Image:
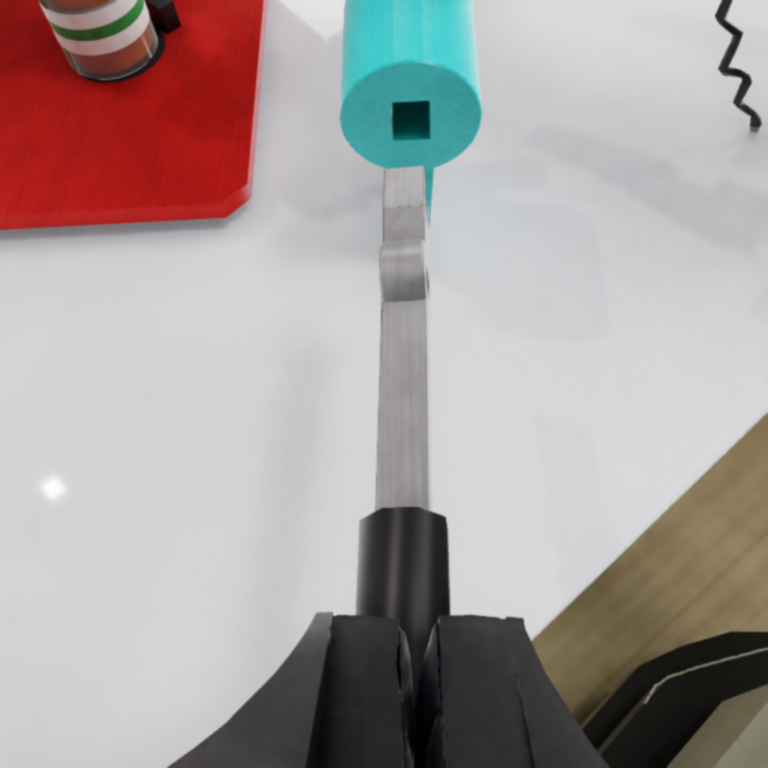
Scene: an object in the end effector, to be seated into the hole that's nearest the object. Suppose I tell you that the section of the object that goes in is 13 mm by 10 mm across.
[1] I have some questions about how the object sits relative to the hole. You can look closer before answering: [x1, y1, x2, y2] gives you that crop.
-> [180, 0, 620, 440]
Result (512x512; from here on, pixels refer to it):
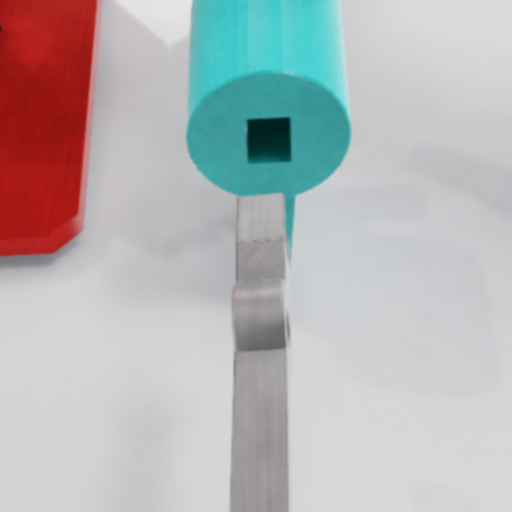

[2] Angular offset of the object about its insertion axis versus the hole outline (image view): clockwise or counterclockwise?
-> counterclockwise

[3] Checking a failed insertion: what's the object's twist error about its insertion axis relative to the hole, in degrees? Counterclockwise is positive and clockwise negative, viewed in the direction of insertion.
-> 4°

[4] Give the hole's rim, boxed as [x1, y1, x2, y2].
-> [244, 117, 291, 163]

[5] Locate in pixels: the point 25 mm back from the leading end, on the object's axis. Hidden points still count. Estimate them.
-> (263, 300)

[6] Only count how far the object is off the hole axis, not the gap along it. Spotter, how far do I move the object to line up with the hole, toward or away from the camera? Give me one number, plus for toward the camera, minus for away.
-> -8.5 mm

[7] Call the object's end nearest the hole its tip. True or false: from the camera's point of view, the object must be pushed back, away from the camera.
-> True

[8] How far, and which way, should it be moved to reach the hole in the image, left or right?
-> 1.5 mm right

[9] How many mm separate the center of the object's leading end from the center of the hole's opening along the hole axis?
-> 32.5 mm

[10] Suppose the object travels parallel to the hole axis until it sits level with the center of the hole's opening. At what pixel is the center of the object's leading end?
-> (261, 113)

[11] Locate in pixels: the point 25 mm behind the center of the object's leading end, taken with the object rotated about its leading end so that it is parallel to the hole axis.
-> (265, 308)

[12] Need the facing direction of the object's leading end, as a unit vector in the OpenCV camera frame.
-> [0.02, -0.82, 0.57]

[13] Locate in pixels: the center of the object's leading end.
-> (263, 217)

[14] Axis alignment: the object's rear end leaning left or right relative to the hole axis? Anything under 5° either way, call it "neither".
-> neither

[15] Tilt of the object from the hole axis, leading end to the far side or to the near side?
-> Far side

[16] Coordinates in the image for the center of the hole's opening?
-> (268, 141)

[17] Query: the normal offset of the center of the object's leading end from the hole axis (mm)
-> 8.6
